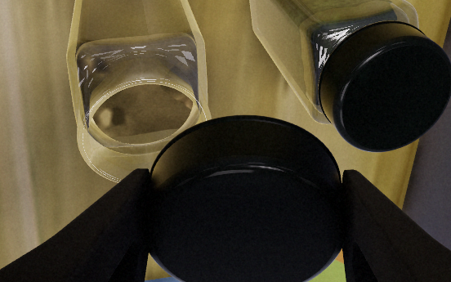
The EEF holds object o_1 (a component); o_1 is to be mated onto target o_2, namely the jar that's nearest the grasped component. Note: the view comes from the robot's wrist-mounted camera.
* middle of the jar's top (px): (147, 134)
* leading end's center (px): (245, 188)
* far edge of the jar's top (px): (161, 184)
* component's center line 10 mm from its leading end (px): (245, 224)
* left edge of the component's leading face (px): (151, 196)
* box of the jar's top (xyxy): [76, 76, 213, 187]
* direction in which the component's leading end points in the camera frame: [-0.02, -0.51, 0.86]
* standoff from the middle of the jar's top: 34.1 mm
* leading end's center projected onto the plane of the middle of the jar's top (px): (216, 108)
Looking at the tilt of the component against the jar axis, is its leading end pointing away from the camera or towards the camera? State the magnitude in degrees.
4° towards
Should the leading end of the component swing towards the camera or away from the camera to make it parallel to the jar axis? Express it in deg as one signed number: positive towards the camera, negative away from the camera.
-4
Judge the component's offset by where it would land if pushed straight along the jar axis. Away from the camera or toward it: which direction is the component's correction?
Away from the camera.
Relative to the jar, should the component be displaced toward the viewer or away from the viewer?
Away from the viewer
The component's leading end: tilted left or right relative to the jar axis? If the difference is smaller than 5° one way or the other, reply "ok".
right
